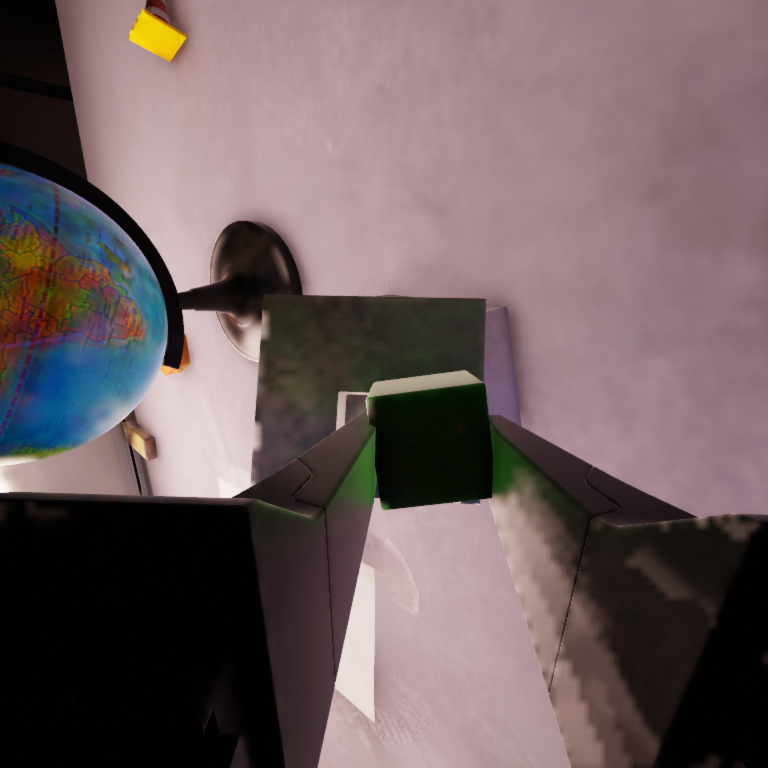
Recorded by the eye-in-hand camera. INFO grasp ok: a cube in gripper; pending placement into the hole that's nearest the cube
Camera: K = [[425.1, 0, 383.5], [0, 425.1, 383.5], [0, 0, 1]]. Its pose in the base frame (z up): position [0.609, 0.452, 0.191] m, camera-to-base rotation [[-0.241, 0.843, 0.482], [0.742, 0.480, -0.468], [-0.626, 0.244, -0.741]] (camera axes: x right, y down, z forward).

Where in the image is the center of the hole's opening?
(374, 431)
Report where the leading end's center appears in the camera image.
(425, 421)
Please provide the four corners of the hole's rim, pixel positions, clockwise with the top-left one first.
(338, 391), (414, 394), (411, 472), (333, 468)
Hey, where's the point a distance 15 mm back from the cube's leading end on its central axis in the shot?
(428, 435)
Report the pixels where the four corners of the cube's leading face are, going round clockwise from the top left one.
(372, 381), (466, 369), (477, 461), (385, 471)
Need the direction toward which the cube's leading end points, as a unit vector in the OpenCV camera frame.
[0.04, -0.14, 0.99]
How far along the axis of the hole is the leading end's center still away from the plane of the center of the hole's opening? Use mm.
Can't tell exactly when looking along the axis: probably 24 to 40 mm. A side view would settle it.
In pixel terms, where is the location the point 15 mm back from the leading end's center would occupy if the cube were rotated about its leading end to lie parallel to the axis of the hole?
(425, 422)
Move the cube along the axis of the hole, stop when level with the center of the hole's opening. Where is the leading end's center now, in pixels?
(425, 421)
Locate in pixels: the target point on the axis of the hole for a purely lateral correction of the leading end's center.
(362, 434)
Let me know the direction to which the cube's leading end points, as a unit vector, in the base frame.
[0.35, -0.50, -0.79]
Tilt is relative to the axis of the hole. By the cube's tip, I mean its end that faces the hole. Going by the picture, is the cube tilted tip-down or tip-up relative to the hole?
tip-up
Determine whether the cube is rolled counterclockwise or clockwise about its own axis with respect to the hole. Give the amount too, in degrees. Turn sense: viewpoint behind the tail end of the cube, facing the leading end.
10 degrees counterclockwise
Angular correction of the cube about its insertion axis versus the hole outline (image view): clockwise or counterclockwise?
clockwise
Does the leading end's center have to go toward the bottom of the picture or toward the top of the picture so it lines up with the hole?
Down
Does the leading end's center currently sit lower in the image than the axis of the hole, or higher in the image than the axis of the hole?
Higher
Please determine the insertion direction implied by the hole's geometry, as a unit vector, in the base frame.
[0.53, -0.35, -0.77]
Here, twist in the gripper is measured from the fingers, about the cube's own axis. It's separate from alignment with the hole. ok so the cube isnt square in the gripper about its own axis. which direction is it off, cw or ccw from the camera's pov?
ccw
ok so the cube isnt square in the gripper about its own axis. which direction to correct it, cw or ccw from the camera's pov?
cw
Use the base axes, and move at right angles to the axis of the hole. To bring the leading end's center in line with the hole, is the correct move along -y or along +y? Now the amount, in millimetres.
12.4 mm -y
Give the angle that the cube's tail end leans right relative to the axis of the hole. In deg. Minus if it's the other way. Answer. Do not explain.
3
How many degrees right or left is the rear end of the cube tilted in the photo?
3° right.
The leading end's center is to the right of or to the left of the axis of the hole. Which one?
Right
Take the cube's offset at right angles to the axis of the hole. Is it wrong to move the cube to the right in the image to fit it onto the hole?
Yes
